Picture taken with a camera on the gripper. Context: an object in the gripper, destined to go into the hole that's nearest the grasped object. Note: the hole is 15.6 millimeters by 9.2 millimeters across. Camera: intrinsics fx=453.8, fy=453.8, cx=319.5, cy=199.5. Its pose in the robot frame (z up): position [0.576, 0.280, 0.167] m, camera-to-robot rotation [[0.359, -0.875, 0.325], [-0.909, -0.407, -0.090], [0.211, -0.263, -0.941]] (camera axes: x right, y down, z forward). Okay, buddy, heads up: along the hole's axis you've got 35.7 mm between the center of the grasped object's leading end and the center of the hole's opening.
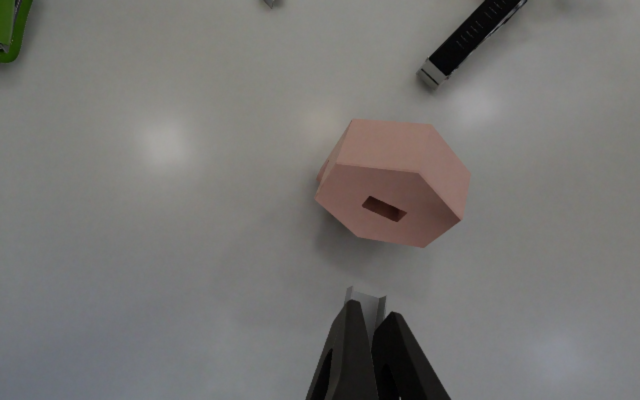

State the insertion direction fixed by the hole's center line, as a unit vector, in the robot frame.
[0.98, 0.00, -0.21]
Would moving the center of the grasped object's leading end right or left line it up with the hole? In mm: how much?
Left, 2 mm
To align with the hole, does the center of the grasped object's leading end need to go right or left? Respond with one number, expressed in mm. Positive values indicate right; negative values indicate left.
-2
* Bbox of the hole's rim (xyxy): [360, 195, 407, 222]
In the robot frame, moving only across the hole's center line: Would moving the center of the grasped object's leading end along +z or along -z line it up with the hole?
-z
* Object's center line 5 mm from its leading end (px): (364, 307)
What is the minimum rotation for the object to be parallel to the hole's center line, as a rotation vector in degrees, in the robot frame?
[-2, 5, -8]
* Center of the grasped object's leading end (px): (366, 292)
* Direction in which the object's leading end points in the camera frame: [0.20, -0.89, 0.42]
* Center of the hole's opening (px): (383, 209)
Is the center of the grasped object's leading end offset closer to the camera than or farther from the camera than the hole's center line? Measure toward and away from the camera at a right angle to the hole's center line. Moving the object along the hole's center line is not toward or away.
Closer
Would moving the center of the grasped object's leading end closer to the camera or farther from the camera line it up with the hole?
Farther
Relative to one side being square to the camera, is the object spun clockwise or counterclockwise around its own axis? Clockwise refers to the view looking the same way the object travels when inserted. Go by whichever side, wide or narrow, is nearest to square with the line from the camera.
Clockwise
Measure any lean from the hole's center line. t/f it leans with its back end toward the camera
false
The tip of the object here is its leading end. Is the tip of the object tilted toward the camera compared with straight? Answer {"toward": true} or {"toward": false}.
{"toward": true}
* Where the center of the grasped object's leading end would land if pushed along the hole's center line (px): (391, 203)
